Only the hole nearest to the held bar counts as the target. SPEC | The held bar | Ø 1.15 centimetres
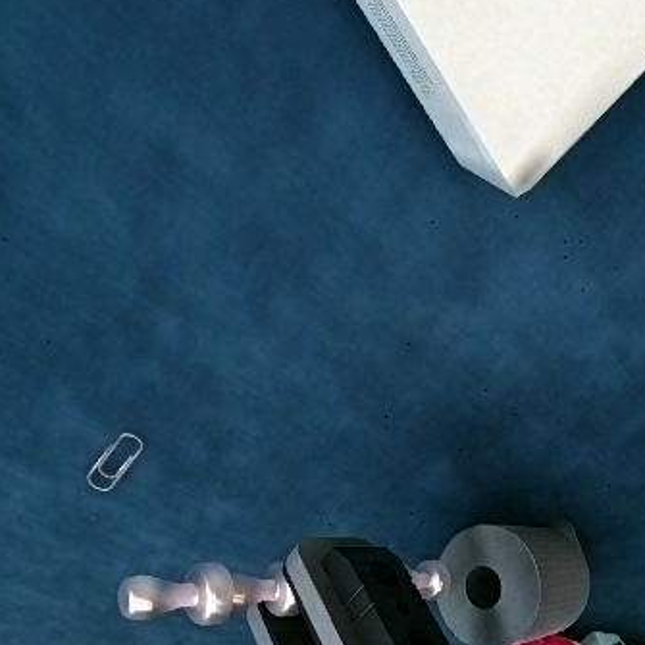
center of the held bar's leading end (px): (436, 579)
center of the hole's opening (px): (482, 587)
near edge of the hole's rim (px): (501, 586)
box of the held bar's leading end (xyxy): [421, 560, 451, 599]
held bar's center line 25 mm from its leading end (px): (372, 583)
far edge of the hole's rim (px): (465, 589)
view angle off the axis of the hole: 34.7°
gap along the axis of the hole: 24.2 mm
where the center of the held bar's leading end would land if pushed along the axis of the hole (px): (483, 576)
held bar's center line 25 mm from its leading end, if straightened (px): (371, 584)
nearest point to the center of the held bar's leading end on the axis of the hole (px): (436, 593)
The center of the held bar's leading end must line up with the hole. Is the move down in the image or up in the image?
down
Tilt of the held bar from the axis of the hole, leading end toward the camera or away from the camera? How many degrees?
away, 0.4°
